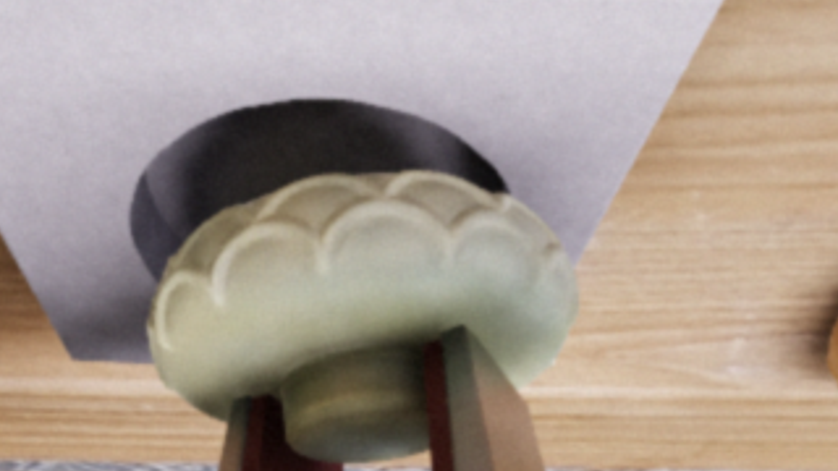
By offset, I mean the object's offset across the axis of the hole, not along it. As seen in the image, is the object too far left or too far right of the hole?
Too far right
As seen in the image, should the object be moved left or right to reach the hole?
Left
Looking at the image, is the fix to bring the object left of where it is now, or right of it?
The fix is to bring it left.
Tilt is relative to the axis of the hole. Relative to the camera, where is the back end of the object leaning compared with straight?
Away from the camera
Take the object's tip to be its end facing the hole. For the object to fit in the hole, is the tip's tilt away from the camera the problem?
No
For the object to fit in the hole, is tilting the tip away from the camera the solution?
Yes
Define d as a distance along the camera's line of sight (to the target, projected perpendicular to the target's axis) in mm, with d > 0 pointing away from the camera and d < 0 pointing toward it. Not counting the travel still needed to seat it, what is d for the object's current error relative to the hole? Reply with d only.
-1.8
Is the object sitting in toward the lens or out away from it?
in
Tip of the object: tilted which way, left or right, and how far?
7° to the left
